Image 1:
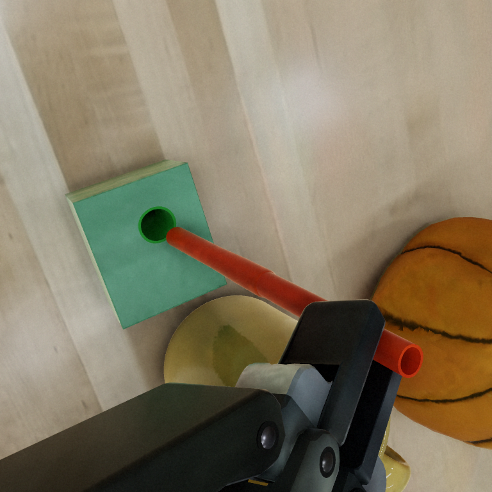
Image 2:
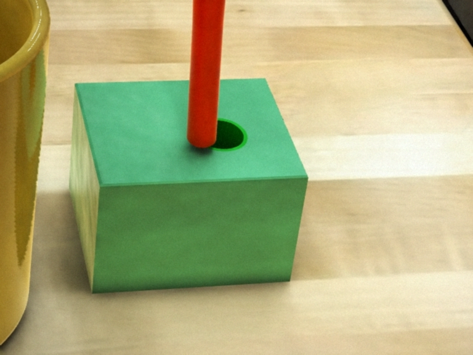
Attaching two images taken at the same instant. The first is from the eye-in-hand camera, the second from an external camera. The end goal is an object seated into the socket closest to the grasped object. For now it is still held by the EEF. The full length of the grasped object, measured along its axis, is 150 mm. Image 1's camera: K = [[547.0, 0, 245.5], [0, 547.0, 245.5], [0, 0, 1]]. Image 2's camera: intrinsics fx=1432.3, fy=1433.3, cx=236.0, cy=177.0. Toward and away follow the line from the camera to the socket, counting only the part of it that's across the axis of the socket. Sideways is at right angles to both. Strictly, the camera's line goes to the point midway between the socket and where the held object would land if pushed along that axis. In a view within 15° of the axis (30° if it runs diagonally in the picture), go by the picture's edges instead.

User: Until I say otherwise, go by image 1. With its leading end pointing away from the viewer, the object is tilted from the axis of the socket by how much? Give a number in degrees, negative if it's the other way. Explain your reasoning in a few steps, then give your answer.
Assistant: If it were straight, the object would be seen about 18° from end-on
It's seen about 25° from end-on
Its tail end leans 25 - 18 = 7° away from the viewer, so its leading end points toward the viewer
Answer: -7
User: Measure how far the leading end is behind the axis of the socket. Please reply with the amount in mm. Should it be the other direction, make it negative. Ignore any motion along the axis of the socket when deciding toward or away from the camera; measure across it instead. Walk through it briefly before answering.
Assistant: Image 1: leading end at (176, 236), socket at (157, 224)
Image 2: leading end at (201, 137), socket at (220, 134)
Let g be the gap along the axis, d the offset away from image 1's camera, and s the offset downward in image 1
s ≈ 0.1 mm
In image 1 it looks 10.2 mm out along the axis: 0.27 g + 0.96 d = 10.2
In image 2 it looks -1.6 mm out along the axis: 0.83 g - 0.46 d + 0.33 s = -1.6
Solving: g = 3.4 mm, d = 9.7 mm
Answer: +9.7
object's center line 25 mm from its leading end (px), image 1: (197, 247)
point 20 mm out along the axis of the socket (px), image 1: (168, 231)
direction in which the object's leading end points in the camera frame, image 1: [-0.48, -0.21, 0.85]
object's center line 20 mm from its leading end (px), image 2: (204, 86)
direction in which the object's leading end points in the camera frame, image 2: [-0.06, 0.74, 0.67]
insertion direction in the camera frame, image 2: [-0.11, 0.80, 0.59]
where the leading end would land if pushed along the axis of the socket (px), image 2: (200, 146)
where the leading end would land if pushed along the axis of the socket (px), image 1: (174, 235)
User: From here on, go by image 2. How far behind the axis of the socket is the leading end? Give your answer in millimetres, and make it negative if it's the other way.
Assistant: -7.7
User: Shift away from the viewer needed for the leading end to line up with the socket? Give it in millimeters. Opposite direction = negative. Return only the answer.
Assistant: +7.7
